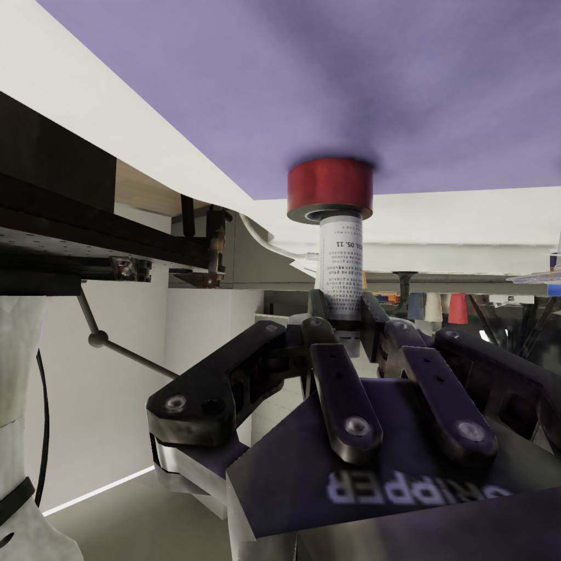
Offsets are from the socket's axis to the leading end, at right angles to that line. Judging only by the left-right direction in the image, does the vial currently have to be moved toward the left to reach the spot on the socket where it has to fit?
Yes
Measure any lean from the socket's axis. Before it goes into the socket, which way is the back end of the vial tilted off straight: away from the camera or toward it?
The back end is tilted 6° toward the camera.
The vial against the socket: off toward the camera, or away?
toward the camera
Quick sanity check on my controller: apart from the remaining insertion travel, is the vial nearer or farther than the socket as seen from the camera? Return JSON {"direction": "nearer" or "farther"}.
{"direction": "nearer"}
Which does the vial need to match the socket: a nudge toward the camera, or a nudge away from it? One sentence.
It needs a nudge away from the camera.
